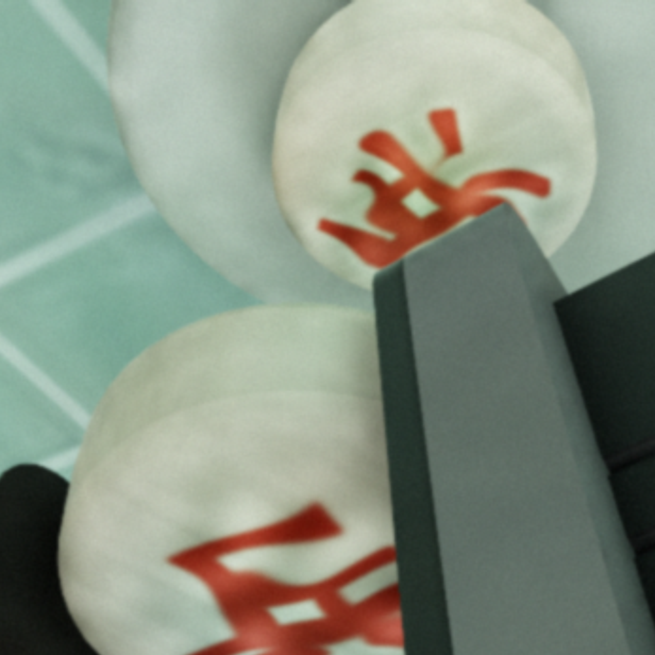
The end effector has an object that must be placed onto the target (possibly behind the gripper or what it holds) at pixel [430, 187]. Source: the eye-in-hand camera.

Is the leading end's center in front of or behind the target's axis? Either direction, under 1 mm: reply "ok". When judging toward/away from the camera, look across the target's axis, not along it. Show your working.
Leading end at [299, 471], target at [430, 187]
Gap along the axis ≈ 31.0 mm
Pushed straight on, it lands at [335, 157]
Its miss has a component of 26.7 px toward the viewer
Scale that way ≈ 10.81 px/mm
Offset = 26.7 / 10.81 = 2.5 mm
Final answer: In front
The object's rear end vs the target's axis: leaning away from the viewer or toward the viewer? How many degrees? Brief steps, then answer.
If it were straight, the object would be seen about 51° from end-on
It's seen about 42° from end-on
Its rear end leans 51 - 42 = 9° toward the viewer, so its leading end points away from the viewer
Final answer: 9 degrees toward
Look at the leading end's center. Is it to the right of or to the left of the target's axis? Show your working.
Leading end at [299, 471], target at [430, 187]
Gap along the axis ≈ 31.0 mm
Pushed straight on, it lands at [335, 157]
Its miss has a component of 97.3 px to the left
Scale that way ≈ 13.1 px/mm
Offset = 97.3 / 13.1 = 7.4 mm
Final answer: Left
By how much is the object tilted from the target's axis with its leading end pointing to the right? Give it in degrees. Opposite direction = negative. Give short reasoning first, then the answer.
Leading end at [299, 471]
10 mm back along its center line: [297, 603]
If it were straight, that would be at [283, 620]
The difference has a component of 14.1 px to the right
At about 19.4 px/mm, that's 14.1 / 19.4 = 0.7 mm
Its rear end leans asin(0.7 / 10) = 4° that way, so its leading end points to the left
Final answer: -4
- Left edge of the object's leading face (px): [85, 467]
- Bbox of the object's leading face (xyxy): [84, 290, 518, 614]
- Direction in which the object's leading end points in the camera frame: [0.04, -0.63, 0.78]
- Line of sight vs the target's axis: 36 degrees
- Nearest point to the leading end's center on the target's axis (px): [425, 506]
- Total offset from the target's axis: 7.8 mm
